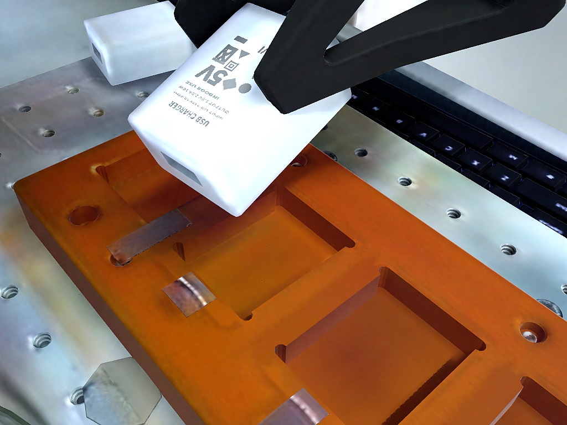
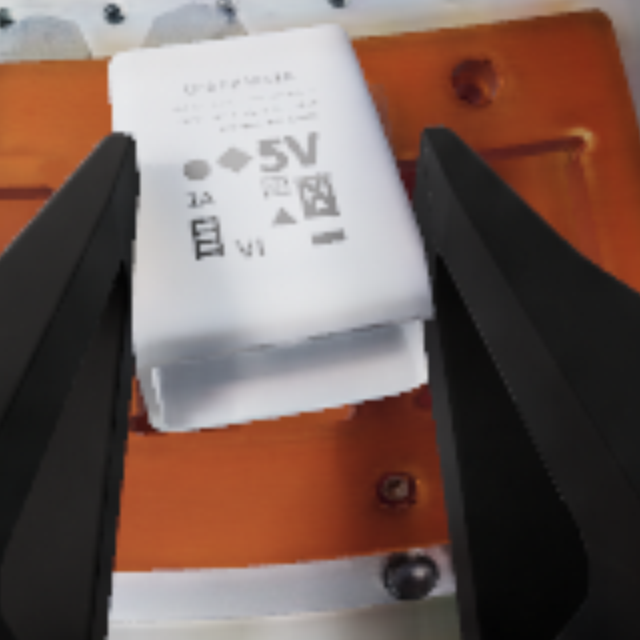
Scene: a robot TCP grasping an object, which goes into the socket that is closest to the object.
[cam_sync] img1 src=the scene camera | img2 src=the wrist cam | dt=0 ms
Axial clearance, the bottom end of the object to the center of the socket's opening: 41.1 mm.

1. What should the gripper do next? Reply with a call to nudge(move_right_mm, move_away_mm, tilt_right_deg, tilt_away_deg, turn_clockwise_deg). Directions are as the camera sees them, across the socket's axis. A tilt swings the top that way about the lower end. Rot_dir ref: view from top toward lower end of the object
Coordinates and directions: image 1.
nudge(2.7, -4.0, 16, 12, 6)

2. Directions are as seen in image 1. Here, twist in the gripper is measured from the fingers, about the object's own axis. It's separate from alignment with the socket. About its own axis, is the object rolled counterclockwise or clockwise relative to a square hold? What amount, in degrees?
Counterclockwise, 10 deg

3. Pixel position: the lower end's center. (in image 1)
(254, 135)

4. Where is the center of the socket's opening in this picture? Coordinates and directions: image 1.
(264, 245)

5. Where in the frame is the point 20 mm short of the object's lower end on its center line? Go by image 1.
(231, 83)

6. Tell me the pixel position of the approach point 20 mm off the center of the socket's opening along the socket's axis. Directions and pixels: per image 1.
(264, 200)

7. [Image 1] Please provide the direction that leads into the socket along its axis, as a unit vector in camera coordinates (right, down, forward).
[-0.02, 0.71, 0.70]

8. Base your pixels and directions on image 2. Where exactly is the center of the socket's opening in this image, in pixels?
(231, 301)

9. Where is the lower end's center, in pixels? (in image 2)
(259, 263)

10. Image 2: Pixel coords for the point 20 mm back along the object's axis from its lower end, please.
(259, 183)

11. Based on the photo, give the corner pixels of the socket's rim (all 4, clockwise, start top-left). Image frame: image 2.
(117, 181), (326, 167), (355, 420), (128, 436)

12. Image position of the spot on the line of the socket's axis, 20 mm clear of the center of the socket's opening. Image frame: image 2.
(228, 285)

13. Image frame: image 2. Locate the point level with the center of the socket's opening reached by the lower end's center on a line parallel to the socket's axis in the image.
(259, 301)

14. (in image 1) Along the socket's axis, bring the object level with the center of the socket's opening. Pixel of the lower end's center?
(256, 236)

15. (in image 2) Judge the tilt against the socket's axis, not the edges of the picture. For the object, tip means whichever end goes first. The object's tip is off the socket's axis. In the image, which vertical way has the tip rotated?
Down
